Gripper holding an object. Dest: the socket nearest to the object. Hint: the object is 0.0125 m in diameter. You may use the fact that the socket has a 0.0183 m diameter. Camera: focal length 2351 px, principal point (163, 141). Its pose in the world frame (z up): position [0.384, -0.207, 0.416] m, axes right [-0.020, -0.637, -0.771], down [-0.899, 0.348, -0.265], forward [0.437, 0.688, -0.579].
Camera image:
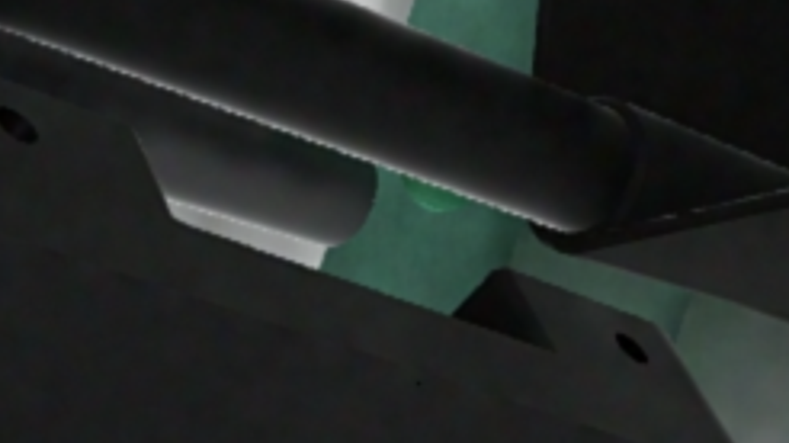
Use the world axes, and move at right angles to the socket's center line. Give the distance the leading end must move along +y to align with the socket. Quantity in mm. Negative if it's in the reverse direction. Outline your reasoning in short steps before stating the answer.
Move toward the bottom of the picture ≈ -10.7 mm, along [-0.83, 0.56, 0.00]
Move to the far side ≈ 0.3 mm, along [0.56, 0.83, 0.00]
y: -10.7 × 0.56 + 0.3 × 0.83 = -5.7 mm
=> -5.7
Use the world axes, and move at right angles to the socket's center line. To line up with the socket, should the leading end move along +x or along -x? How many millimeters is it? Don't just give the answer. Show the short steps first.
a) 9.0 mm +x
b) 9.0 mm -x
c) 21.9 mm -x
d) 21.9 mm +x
Move toward the bottom of the picture ≈ -10.7 mm, along [-0.83, 0.56, 0.00]
Move to the far side ≈ 0.3 mm, along [0.56, 0.83, 0.00]
x: -10.7 × -0.83 + 0.3 × 0.56 = 9.0 mm
=> a
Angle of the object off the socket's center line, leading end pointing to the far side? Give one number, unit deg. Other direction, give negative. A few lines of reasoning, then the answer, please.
Leading end at (339, 193)
30 mm back along its center line: (138, 128)
If it were straight, that would be at (129, 120)
The difference has a component of 10.0 px to the near side
At about 5.48 px/mm, that's 10.0 / 5.48 = 1.8 mm
Its rear end leans asin(1.8 / 30) = 3° that way, so its leading end points to the far side
=> 3
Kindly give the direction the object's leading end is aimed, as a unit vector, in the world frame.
[0.05, 0.04, -1.00]
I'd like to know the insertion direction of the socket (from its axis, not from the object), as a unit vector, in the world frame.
[0.00, 0.00, -1.00]
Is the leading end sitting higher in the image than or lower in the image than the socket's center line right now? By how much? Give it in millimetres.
10.7 mm lower
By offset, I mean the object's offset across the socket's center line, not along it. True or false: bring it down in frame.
False
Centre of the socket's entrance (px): (455, 134)
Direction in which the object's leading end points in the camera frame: [0.74, 0.24, 0.63]
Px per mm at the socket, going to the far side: 5.9
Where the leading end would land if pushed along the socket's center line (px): (425, 222)
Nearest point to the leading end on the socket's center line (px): (371, 102)
